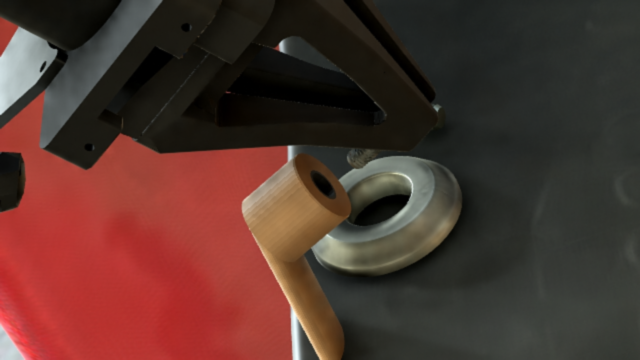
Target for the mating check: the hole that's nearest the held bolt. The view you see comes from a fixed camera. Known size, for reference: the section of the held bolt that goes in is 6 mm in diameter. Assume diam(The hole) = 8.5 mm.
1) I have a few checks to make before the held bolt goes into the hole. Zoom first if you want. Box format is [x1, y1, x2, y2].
[280, 110, 380, 210]
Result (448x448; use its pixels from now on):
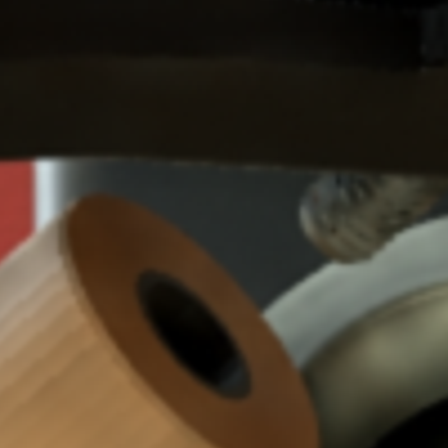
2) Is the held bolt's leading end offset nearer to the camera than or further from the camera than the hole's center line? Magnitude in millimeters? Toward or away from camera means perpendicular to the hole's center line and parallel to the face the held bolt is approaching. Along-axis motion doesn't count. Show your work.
Leading end at (327, 234), hole at (194, 335)
Gap along the axis ≈ 8.3 mm
Pushed straight in, it lands at (235, 313)
Its miss has a component of 45.8 px further from the camera
Scale that way ≈ 5.95 px/mm
Offset = 45.8 / 5.95 = 7.7 mm
=> Further, 7.7 mm
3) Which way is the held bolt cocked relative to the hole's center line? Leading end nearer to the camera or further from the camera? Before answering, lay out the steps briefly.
If it were straight, the held bolt would be seen about 69° from end-on
It's seen about 64° from end-on
Its back end leans 69 - 64 = 5° nearer to the camera, so its leading end points further from the camera
=> Further
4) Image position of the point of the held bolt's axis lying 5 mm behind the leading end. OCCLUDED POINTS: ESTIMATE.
(381, 187)
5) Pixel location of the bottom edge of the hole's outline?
(238, 387)
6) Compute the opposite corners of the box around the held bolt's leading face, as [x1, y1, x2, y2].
[292, 196, 362, 272]
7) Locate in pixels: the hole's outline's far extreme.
(213, 318)
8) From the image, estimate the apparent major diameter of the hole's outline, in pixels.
136 px
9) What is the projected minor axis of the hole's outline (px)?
51 px
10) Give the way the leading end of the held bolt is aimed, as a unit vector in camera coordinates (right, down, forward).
[-0.67, 0.59, 0.46]
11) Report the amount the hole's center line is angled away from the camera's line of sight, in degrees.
68°
